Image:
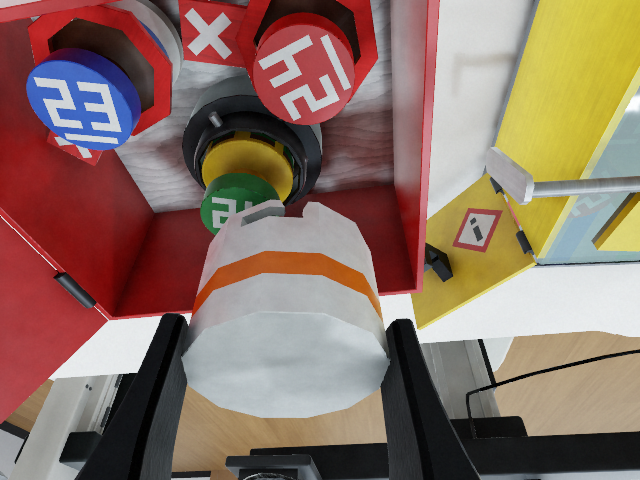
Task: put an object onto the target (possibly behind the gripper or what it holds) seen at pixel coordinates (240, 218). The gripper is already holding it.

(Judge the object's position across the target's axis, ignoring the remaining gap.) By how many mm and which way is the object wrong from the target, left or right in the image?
23 mm right
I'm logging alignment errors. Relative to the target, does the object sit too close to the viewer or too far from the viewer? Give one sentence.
It sits too far from the viewer.
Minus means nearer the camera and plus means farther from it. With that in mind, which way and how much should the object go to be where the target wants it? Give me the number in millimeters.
-2 mm
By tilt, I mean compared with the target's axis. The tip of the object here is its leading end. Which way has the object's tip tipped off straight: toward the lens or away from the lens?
Away from the lens, by 5.2°.
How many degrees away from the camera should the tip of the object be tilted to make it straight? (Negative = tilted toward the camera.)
-5.2°
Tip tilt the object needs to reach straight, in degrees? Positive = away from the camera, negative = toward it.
-5.2°
